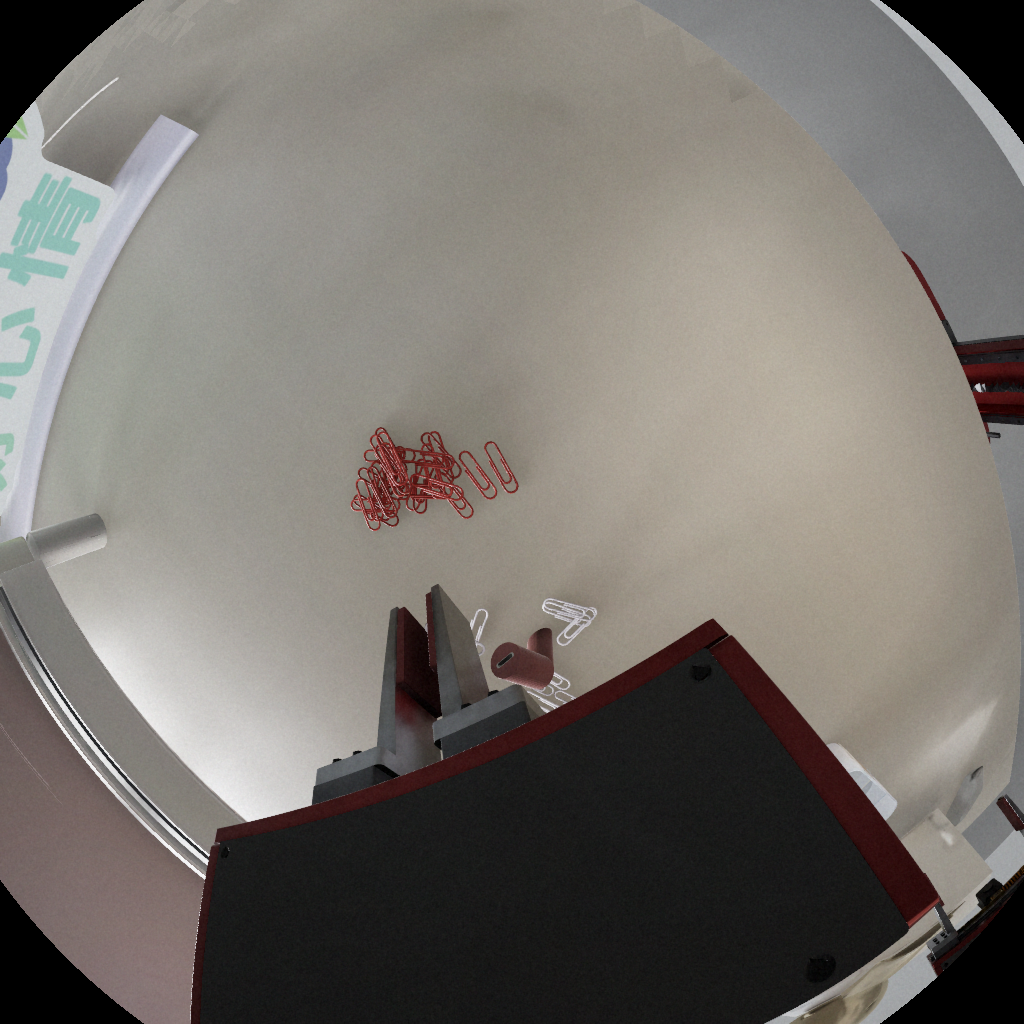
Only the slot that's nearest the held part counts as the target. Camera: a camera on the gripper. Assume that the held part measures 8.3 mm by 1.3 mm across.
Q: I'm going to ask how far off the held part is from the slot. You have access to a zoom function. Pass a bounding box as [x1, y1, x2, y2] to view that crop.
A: [460, 600, 560, 700]
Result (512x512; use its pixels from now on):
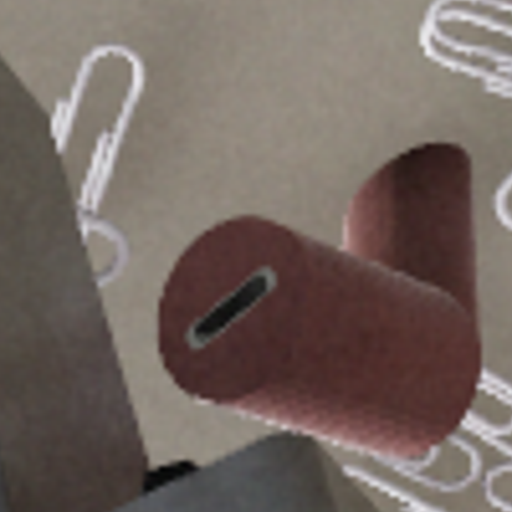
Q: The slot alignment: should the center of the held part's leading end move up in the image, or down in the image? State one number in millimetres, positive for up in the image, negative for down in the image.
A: 0.3
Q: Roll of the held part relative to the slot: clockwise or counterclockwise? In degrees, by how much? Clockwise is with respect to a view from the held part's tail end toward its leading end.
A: counterclockwise, 2°
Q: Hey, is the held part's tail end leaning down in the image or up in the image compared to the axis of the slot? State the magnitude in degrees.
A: up, 4°
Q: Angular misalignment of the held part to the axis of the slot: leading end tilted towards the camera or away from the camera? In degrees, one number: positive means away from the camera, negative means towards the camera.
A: -17
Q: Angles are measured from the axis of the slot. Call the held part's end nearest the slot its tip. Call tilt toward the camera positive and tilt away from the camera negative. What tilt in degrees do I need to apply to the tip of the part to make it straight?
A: -17°
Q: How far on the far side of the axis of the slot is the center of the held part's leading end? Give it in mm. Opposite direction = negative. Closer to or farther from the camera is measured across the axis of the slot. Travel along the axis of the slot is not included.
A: 0.1
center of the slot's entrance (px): (230, 308)
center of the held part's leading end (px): (122, 271)
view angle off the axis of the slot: 42°
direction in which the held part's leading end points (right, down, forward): [0.77, 0.51, 0.38]
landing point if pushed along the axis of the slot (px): (228, 311)
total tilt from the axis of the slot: 17°
